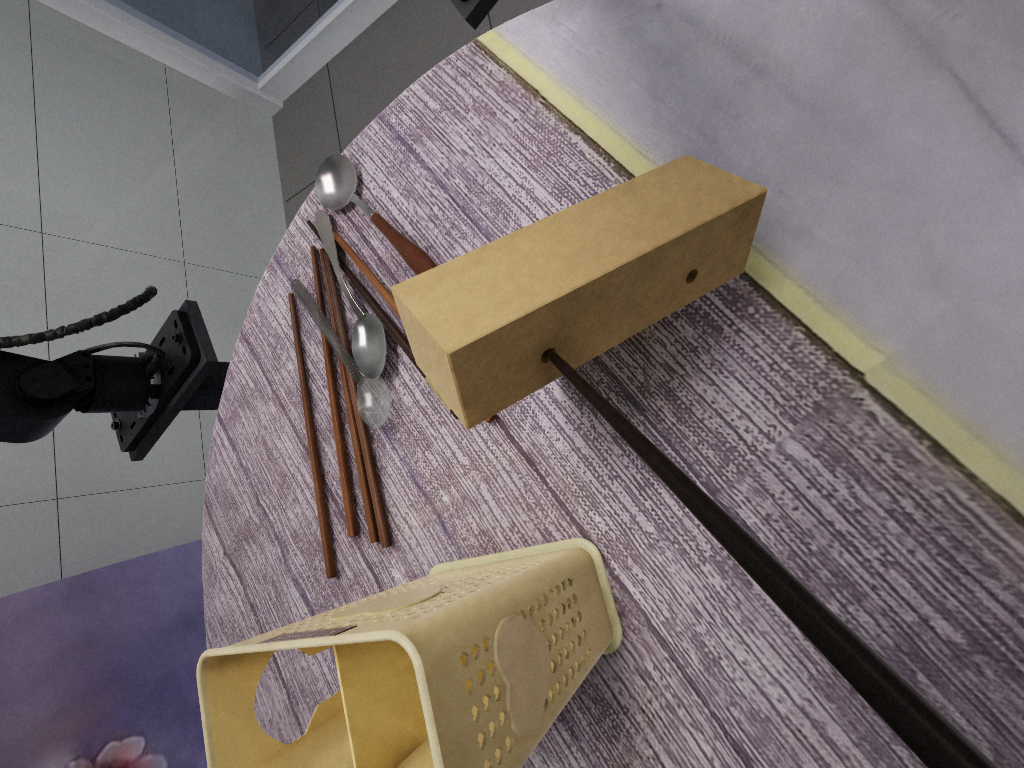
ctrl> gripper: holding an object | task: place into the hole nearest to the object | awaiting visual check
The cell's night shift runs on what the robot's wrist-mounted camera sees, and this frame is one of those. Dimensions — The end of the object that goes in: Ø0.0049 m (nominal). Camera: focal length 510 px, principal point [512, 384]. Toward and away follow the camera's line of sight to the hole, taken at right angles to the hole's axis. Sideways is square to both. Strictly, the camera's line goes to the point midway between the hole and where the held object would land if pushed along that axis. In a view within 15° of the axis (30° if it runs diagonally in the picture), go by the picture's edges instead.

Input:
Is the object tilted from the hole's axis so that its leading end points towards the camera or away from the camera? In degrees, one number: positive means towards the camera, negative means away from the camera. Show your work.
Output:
If it were straight, the object would be seen about 54° from end-on
It's seen about 40° from end-on
Its tail end leans 54 - 40 = 14° towards the camera, so its leading end points away from the camera
Final answer: -14
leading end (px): [551, 355]
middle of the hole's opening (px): [548, 355]
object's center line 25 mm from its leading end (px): [586, 390]
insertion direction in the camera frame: [-0.55, -0.58, 0.60]
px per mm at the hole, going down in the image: 2.8
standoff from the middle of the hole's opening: 1.3 mm
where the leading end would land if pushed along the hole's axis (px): [549, 353]
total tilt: 14°
